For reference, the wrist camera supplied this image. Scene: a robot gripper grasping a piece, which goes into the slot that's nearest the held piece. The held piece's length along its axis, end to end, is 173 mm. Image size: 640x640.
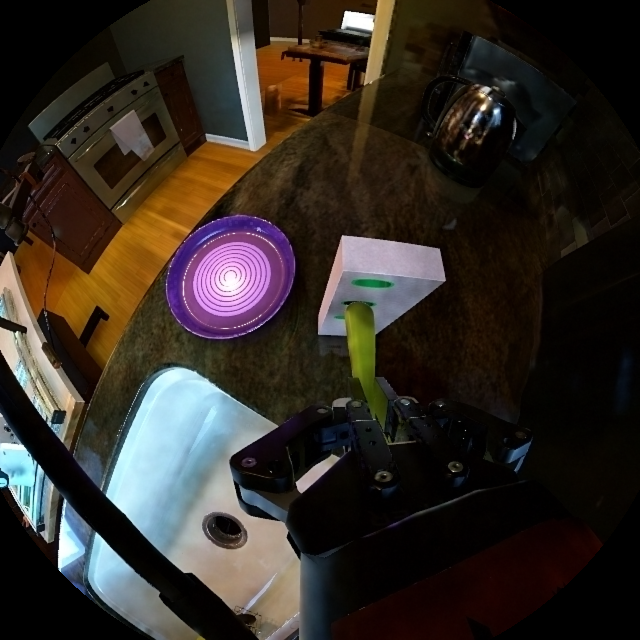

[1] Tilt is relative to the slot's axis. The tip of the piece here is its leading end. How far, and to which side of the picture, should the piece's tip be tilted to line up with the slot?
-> 2.8° to the right

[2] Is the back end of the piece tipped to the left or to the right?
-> right

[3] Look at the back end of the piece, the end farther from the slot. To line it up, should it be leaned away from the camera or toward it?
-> Away

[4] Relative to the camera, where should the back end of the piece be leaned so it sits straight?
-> Away from the camera

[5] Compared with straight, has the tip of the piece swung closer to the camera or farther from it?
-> farther
